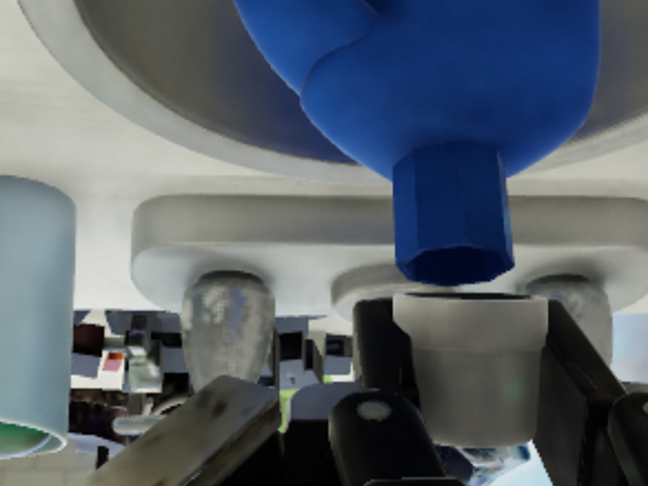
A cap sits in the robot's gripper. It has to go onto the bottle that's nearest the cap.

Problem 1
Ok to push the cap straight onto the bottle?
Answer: Not yet. Tilt the cap's back end 4 degrees right and 23 degrees closer to the camera, pivoting on its leading end. Move the cap 2.0 mm left. Then slide it straight on.
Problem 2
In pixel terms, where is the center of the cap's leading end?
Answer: (469, 295)
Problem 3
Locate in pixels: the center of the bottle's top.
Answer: (455, 266)
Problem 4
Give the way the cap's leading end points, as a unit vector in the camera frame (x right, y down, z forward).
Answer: [0.01, -1.00, 0.08]
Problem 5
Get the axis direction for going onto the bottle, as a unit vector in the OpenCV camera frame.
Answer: [0.01, -0.88, 0.48]
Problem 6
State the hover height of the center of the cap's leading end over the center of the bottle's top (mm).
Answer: 5.3 mm
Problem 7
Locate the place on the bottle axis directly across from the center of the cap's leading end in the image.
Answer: (457, 295)
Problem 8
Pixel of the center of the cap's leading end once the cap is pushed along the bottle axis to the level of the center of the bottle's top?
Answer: (466, 266)
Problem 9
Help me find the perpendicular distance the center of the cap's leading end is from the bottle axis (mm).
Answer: 2.0 mm
